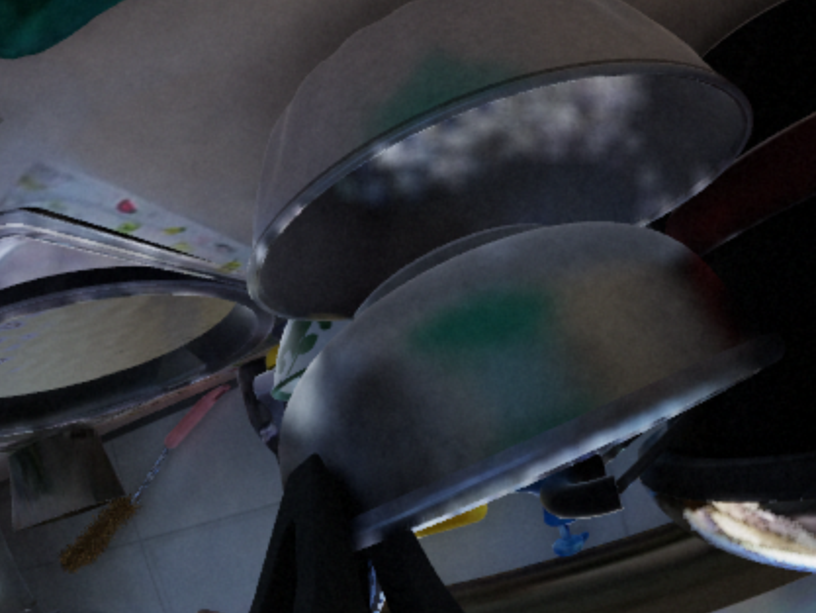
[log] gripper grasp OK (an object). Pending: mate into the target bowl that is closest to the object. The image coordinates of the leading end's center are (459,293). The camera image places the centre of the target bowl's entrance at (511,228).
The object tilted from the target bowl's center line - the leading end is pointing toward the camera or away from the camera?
Away

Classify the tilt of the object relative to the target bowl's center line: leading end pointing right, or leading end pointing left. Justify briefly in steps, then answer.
Leading end at (459,293)
50 mm back along its center line: (524,432)
If it were straight, that would be at (508,438)
The difference has a component of 18.3 px right
At about 3.15 px/mm, that's 18.3 / 3.15 = 5.8 mm
Its back end leans asin(5.8 / 50) = 7° that way, so its leading end points left
Answer: Left
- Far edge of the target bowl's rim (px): (518,278)
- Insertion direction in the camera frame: [-0.30, -0.95, 0.07]
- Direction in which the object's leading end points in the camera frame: [-0.36, -0.90, 0.24]
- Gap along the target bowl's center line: 18.0 mm
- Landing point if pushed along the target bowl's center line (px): (442,243)
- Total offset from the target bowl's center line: 26.2 mm
